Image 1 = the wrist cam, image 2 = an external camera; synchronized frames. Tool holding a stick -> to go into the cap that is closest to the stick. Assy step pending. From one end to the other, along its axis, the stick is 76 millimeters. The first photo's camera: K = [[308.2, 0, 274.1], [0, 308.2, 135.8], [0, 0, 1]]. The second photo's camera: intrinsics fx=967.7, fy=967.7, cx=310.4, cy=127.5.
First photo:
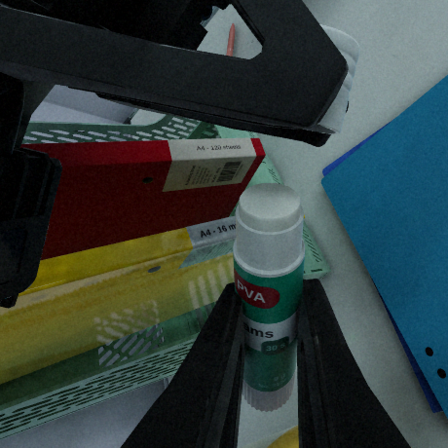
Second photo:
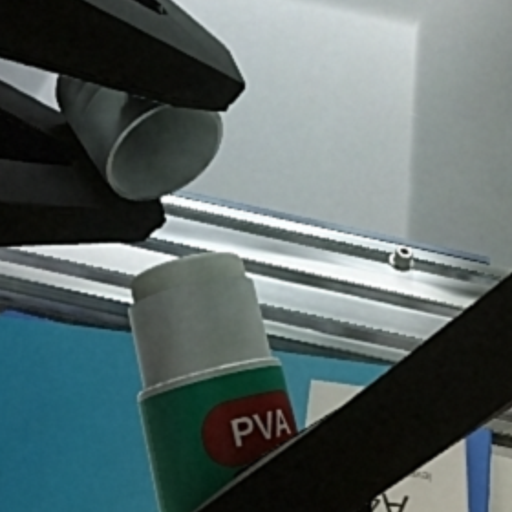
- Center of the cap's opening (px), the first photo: (297, 123)
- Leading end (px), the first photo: (269, 198)
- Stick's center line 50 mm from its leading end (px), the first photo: (267, 330)
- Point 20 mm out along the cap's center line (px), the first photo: (276, 209)
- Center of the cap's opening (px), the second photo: (166, 151)
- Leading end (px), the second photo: (185, 267)
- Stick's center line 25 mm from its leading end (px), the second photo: (225, 452)
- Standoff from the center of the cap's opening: 19.0 mm
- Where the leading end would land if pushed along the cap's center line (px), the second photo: (127, 180)
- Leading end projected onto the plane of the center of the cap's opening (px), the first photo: (288, 124)
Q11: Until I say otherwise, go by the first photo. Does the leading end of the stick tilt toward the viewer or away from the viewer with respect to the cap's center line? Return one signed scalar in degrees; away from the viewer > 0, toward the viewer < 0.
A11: -28
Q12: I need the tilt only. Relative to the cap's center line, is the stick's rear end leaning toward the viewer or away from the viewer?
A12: Away
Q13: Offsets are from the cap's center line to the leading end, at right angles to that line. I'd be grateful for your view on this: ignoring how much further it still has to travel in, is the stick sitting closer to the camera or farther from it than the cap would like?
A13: farther
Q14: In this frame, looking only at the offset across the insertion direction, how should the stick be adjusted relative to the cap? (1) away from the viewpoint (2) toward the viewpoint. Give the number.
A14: 2
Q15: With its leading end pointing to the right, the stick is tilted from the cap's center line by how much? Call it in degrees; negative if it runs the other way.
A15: -10
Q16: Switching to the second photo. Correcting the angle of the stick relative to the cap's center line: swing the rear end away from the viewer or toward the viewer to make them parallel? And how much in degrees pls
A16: Toward, 21°
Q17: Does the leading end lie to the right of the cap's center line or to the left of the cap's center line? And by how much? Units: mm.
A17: Left, 7.2 mm
